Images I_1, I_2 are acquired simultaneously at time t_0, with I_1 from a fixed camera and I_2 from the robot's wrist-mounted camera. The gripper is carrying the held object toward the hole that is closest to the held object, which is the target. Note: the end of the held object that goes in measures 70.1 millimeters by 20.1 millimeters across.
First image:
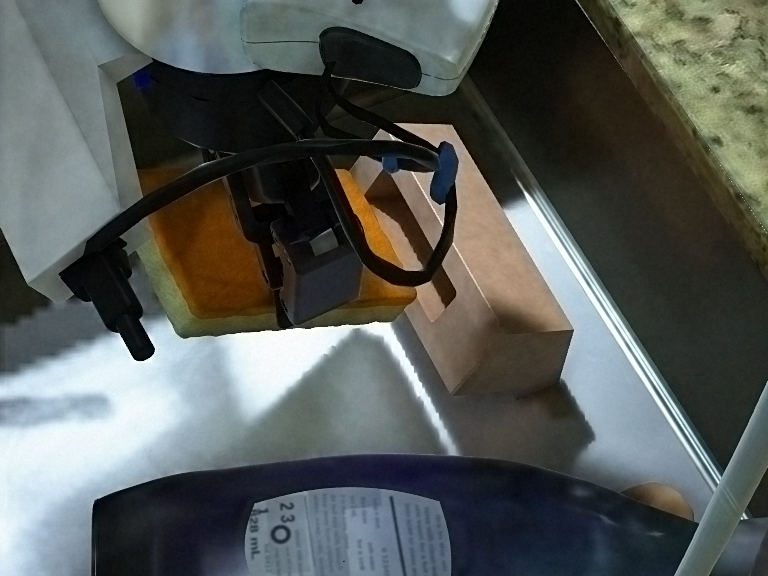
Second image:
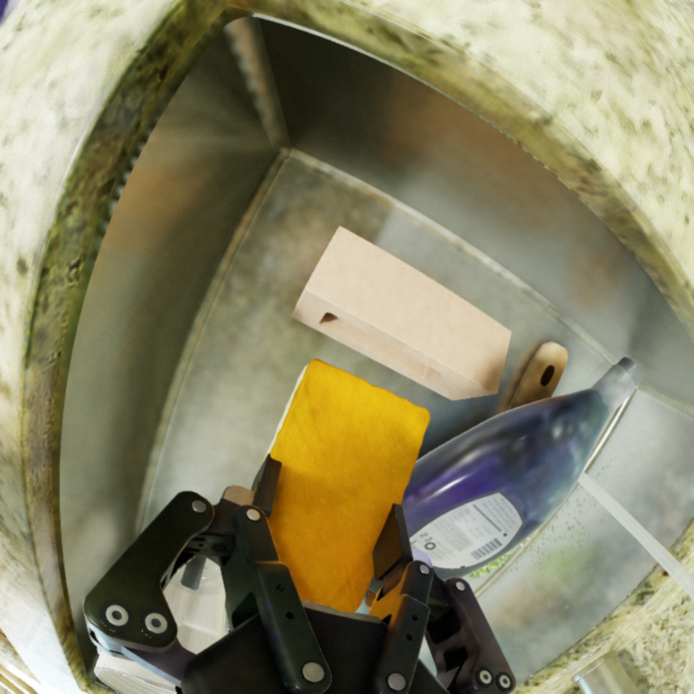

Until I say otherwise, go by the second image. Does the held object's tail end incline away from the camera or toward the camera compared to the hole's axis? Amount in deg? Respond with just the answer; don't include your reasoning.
1° toward
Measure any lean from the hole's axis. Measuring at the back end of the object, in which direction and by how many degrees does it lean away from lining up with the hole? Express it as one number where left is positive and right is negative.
-2°
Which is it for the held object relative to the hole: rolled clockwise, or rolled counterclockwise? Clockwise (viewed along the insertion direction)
clockwise
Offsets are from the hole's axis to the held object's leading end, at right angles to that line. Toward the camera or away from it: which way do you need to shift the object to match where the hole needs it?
Away
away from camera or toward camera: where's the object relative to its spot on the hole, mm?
toward camera, 2.1 mm
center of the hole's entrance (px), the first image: (408, 244)
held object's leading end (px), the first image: (374, 244)
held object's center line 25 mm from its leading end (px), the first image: (330, 246)
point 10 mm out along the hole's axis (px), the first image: (391, 244)
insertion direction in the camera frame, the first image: [0.76, -0.04, 0.65]
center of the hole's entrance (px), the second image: (380, 348)
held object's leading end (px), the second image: (370, 386)
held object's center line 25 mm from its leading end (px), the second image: (353, 432)
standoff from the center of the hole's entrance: 22.1 mm
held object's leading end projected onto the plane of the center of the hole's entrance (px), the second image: (385, 349)
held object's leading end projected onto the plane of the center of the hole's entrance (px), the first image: (413, 243)
